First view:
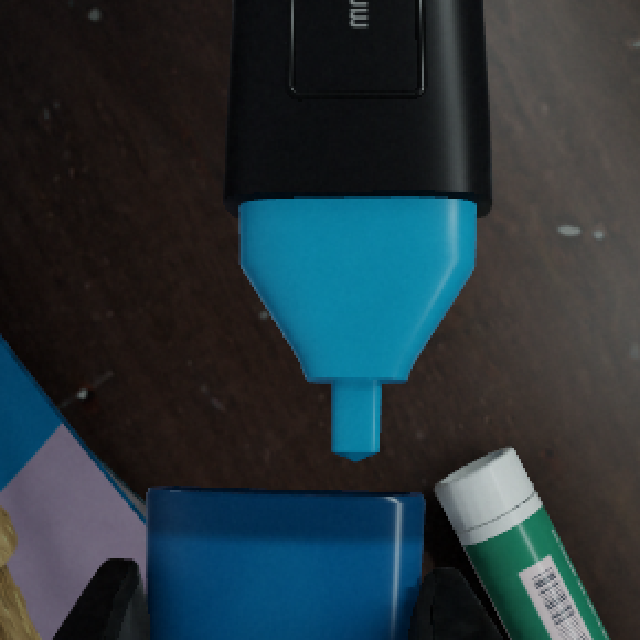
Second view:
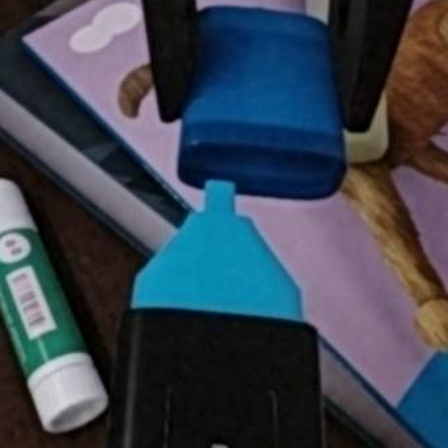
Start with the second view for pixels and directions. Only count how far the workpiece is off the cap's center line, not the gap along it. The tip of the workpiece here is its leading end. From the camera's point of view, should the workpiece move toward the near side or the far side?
Toward the far side.
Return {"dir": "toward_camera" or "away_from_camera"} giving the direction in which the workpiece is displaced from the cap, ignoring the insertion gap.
{"dir": "toward_camera"}
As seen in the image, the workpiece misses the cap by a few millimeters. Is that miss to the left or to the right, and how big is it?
To the left, 6.4 mm
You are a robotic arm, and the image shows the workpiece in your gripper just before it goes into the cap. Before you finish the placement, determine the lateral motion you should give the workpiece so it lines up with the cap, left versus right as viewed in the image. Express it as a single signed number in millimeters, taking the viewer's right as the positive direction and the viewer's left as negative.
+6.4 mm
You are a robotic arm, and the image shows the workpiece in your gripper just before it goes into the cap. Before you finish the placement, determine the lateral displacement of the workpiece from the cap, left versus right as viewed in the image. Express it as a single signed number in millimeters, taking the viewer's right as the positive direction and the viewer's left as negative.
-6.4 mm
